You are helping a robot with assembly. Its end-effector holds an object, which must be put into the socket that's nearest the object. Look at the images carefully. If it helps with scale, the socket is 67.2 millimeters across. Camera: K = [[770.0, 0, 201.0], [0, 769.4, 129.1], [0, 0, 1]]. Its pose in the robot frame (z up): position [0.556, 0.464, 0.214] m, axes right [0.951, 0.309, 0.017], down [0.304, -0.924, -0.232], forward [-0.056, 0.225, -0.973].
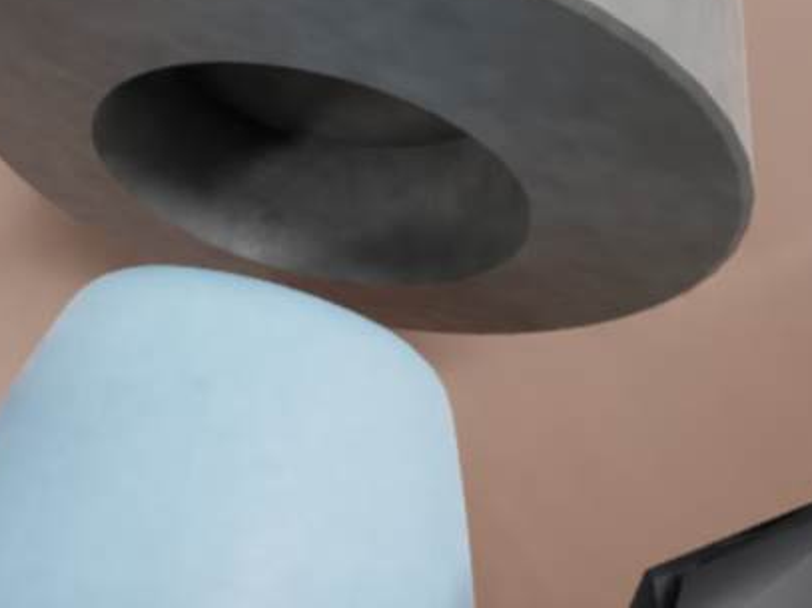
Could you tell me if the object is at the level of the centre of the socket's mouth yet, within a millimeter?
no
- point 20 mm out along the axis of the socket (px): [265, 317]
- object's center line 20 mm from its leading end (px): [224, 472]

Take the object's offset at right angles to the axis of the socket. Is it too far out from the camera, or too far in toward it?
Too far out from the camera, 4.4 mm.

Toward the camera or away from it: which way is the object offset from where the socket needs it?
Away
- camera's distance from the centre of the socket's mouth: 12.1 cm
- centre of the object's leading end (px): [260, 330]
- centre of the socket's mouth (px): [296, 194]

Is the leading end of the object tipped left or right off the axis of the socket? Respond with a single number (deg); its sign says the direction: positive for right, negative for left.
0

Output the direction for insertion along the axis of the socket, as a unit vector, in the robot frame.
[-0.01, 0.96, -0.26]
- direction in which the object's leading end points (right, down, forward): [0.28, -0.83, 0.48]

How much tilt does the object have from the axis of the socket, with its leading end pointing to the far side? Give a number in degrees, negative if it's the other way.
1
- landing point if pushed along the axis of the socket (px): [291, 205]

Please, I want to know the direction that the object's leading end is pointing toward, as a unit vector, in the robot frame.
[-0.02, 0.96, -0.27]
